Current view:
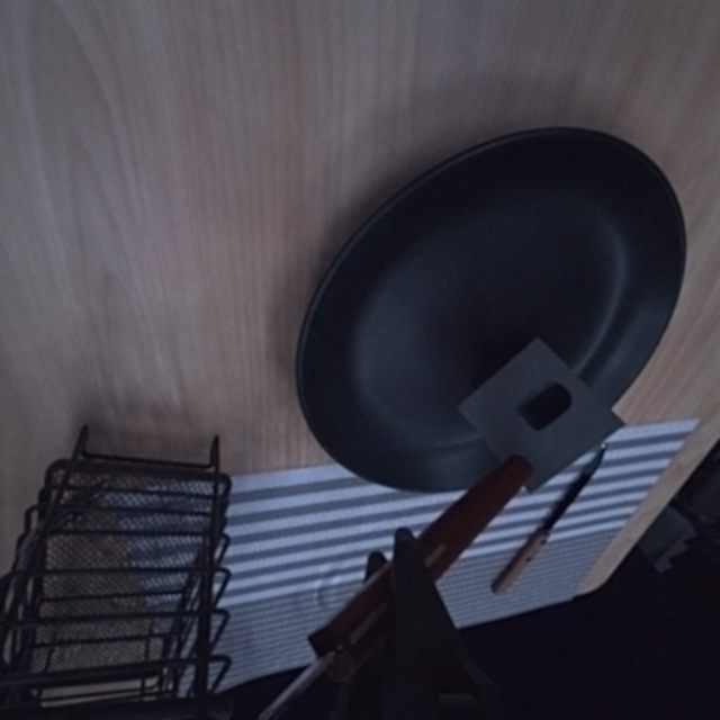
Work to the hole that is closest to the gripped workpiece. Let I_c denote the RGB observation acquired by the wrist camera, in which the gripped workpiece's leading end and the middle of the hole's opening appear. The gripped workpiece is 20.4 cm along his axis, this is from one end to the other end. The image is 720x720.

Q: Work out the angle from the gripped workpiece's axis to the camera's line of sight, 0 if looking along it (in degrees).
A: 35

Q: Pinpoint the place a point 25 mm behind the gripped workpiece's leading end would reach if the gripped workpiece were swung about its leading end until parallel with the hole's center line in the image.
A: (502, 481)

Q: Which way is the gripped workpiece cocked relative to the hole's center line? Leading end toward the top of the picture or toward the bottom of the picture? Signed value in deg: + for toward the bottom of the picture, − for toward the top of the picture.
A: -16

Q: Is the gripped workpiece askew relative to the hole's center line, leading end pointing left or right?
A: Right

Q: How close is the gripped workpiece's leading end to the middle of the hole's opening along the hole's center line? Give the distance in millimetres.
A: Can't tell exactly when looking along the axis: roughly 0 to 15 mm. A look from the side would help.

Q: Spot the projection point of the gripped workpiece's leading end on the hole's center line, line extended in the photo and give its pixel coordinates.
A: (541, 404)

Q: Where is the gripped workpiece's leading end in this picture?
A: (514, 470)

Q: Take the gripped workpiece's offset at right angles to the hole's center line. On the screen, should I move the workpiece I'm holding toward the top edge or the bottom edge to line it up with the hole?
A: top

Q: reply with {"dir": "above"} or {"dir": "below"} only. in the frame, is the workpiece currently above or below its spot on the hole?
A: {"dir": "below"}

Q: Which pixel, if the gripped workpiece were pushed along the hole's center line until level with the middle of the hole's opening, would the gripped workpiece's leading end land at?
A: (517, 467)

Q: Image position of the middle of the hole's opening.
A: (544, 404)
